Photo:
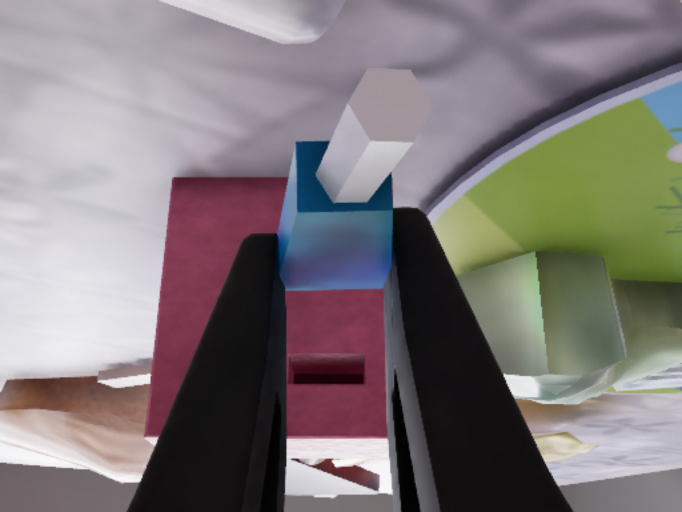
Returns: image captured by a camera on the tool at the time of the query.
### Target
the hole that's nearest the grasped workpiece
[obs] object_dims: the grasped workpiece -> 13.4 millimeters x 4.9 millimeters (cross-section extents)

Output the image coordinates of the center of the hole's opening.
[326, 368]
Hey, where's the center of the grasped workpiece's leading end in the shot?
[331, 269]
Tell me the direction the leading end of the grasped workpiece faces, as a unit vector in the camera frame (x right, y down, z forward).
[-0.04, 0.17, 0.98]
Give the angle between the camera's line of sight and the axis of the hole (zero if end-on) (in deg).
16
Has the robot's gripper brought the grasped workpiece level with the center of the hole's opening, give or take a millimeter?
No
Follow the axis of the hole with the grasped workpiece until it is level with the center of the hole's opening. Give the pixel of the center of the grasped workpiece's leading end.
[337, 390]
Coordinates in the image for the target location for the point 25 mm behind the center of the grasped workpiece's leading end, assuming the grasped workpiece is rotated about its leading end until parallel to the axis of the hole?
[326, 158]
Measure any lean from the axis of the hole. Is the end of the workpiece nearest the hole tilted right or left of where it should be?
left
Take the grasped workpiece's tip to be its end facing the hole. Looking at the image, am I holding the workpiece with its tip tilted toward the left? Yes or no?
Yes
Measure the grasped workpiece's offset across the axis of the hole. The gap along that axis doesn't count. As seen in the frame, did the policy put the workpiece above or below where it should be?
Below
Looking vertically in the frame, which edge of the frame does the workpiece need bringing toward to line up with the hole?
The top edge
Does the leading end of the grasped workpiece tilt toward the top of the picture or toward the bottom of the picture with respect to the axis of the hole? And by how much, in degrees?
14 deg up
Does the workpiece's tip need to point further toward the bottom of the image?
Yes
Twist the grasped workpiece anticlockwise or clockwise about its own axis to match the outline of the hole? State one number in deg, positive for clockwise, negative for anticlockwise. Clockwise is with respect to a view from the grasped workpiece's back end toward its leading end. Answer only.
1
